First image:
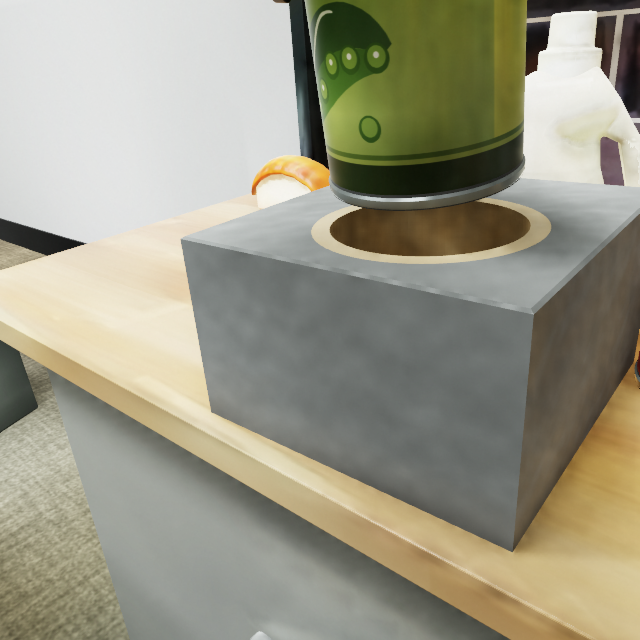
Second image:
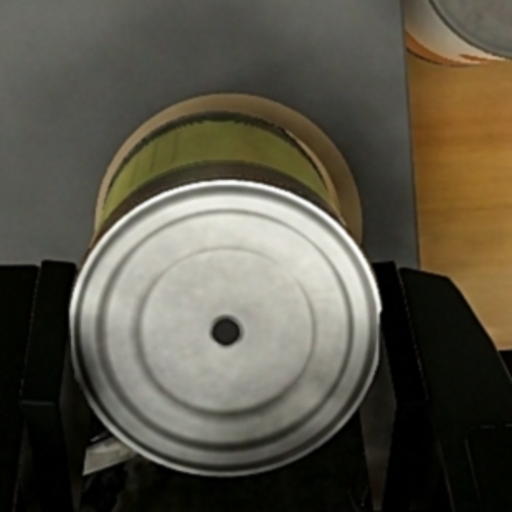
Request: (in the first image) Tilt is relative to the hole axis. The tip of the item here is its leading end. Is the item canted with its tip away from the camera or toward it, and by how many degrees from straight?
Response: Tip away from the camera, 6°
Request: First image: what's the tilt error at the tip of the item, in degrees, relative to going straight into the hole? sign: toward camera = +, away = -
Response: -6°
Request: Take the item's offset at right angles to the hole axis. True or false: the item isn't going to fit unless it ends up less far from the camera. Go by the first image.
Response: True
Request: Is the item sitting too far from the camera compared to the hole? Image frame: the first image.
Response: Yes
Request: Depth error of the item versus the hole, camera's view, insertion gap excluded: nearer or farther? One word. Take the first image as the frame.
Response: farther
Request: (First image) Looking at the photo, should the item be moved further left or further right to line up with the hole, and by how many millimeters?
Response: Further right, 0.7 mm
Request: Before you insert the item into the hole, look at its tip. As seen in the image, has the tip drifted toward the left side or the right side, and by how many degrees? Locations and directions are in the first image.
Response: The right side, 4 degrees
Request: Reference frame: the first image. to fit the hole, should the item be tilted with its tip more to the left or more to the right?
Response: left
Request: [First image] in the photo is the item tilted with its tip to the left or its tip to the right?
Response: right
